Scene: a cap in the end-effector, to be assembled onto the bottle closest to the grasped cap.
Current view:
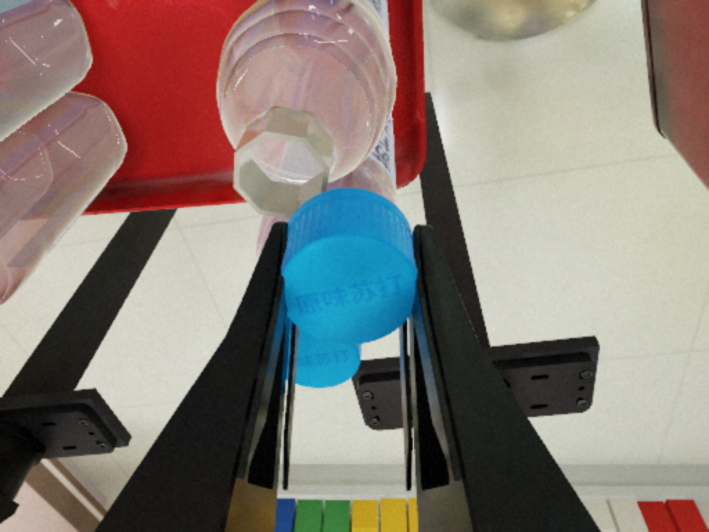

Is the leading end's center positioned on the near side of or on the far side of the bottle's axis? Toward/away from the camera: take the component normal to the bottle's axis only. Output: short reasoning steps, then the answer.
Leading end at [348, 246], bottle at [280, 178]
Gap along the axis ≈ 14.9 mm
Pushed straight on, it lands at [350, 213]
Its miss has a component of 21.6 px to the far side
Scale that way ≈ 3.33 px/mm
Offset = 21.6 / 3.33 = 6.5 mm
Answer: far side
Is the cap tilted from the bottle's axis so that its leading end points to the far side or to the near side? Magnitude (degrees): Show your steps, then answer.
If it were straight, the cap would be seen about 36° from end-on
It's seen about 32° from end-on
Its back end leans 36 - 32 = 4° to the near side, so its leading end points to the far side
Answer: 4° to the far side
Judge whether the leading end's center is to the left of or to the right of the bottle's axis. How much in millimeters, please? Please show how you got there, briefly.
Leading end at [348, 246], bottle at [280, 178]
Gap along the axis ≈ 14.9 mm
Pushed straight on, it lands at [350, 213]
Its miss has a component of 74.8 px right
Scale that way ≈ 3.87 px/mm
Offset = 74.8 / 3.87 = 19.3 mm
Answer: 19.3 mm right
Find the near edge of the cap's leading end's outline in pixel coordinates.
[361, 188]
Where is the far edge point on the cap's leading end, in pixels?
[336, 296]
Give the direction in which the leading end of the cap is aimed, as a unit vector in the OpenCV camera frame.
[-0.02, -0.57, 0.82]
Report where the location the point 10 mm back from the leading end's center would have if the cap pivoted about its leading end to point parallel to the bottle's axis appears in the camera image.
[346, 271]
